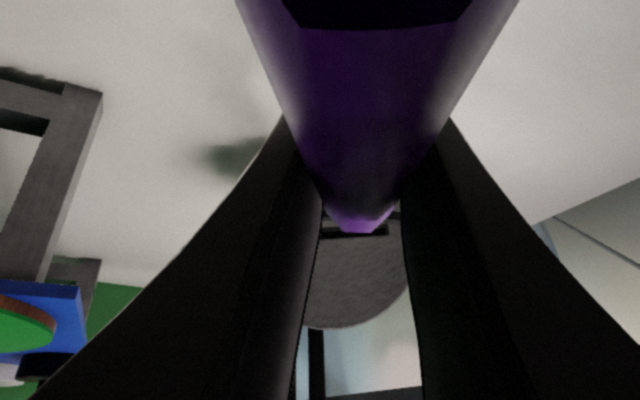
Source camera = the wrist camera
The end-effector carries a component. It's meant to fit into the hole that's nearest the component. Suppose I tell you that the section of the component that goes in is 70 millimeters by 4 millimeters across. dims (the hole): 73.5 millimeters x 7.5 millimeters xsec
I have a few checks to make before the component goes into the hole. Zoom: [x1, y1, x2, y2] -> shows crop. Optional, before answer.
[190, 0, 530, 340]
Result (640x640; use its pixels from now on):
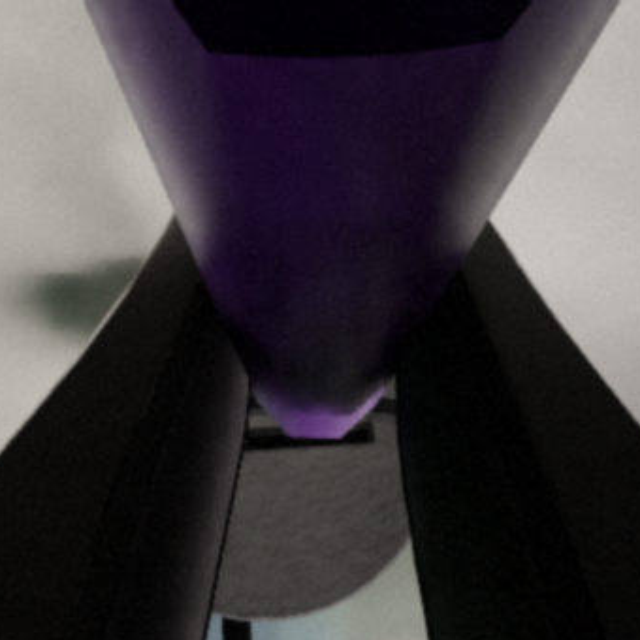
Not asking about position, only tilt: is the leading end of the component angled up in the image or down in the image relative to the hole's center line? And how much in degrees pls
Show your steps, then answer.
Leading end at (311, 440)
50 mm back along its center line: (312, 418)
If it were straight, that would be at (315, 402)
The difference has a component of 15.9 px down in the image
At about 3.89 px/mm, that's 15.9 / 3.89 = 4.1 mm
Its rear end leans asin(4.1 / 50) = 5° that way, so its leading end points up in the image
Answer: 5° up
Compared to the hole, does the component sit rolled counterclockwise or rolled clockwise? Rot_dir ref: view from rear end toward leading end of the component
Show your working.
Across its leading end, its midline runs from (204, 435) to (422, 444)
Matched to the hole, that would run from (204, 447) to (421, 432)
So it's rolled about 6° clockwise
Answer: clockwise
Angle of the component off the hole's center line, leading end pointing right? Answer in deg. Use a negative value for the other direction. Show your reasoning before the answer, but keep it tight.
Leading end at (311, 440)
50 mm back along its center line: (312, 418)
If it were straight, that would be at (315, 402)
The difference has a component of 3.4 px left
At about 4.01 px/mm, that's 3.4 / 4.01 = 0.8 mm
Its rear end leans asin(0.8 / 50) = 1° that way, so its leading end points right
Answer: 1
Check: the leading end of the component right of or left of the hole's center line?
right
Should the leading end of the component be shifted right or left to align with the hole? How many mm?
16.3 mm left
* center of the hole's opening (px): (260, 438)
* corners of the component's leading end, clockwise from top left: (204, 429), (422, 438), (422, 451), (203, 442)
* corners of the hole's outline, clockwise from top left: (149, 435), (372, 419), (375, 442), (149, 457)
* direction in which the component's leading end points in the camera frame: [0.09, 0.20, 0.98]
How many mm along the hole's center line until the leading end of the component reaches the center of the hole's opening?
Unclear from nearly end-on: probably 0 to 18 mm. A look from the side would help.
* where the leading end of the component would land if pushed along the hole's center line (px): (311, 442)
